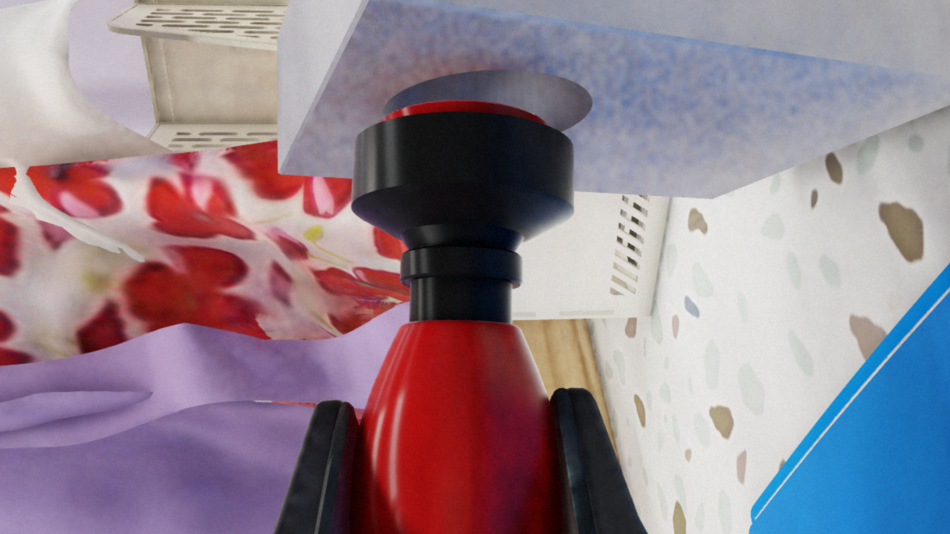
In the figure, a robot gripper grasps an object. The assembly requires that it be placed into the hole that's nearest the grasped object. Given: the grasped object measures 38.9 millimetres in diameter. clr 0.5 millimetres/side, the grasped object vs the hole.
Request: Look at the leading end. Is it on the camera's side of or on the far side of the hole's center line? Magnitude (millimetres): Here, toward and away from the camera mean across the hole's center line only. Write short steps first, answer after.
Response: Leading end at (464, 131), hole at (487, 113)
Gap along the axis ≈ 6.4 mm
Pushed straight in, it lands at (462, 97)
Its miss has a component of 17.2 px towards the camera
Scale that way ≈ 1.99 px/mm
Offset = 17.2 / 1.99 = 8.6 mm
Answer: 8.6 mm to the camera's side
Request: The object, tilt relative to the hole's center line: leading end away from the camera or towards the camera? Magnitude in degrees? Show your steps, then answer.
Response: If it were straight, the object would be seen about 70° from end-on
It's seen about 70° from end-on
Its tail end leans 70 - 70 = 0°
Answer: 0°
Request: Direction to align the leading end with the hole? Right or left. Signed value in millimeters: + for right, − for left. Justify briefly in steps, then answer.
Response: Leading end at (464, 131), hole at (487, 113)
Gap along the axis ≈ 6.4 mm
Pushed straight in, it lands at (462, 97)
Its miss has a component of 23.6 px left
Scale that way ≈ 5.37 px/mm
Offset = 23.6 / 5.37 = 4.4 mm
Answer: 4.4
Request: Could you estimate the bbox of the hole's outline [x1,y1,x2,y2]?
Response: [382, 69, 592, 147]
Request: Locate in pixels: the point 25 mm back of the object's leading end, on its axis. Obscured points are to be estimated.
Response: (461, 268)
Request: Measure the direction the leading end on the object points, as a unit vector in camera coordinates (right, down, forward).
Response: [0.02, -0.98, 0.18]
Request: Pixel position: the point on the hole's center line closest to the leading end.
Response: (489, 145)
